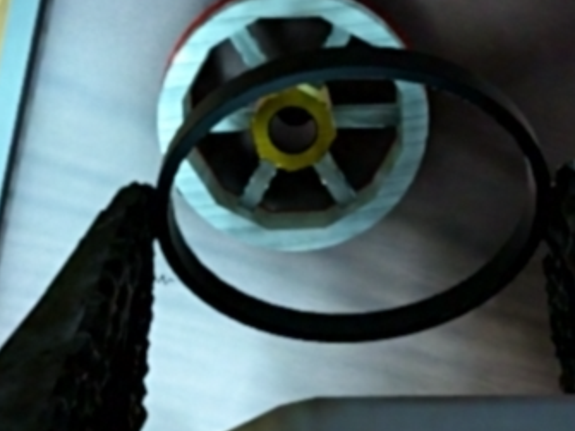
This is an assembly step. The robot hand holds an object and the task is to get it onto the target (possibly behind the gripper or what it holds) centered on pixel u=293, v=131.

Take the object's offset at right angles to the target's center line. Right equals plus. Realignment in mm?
-12 mm
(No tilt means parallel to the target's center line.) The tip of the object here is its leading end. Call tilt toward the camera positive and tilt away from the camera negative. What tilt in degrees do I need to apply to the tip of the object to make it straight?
-24.7°
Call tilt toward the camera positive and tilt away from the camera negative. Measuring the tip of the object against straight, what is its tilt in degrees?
+24.7°
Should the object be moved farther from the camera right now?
No
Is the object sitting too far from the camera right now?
Yes
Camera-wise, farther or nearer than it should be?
Farther
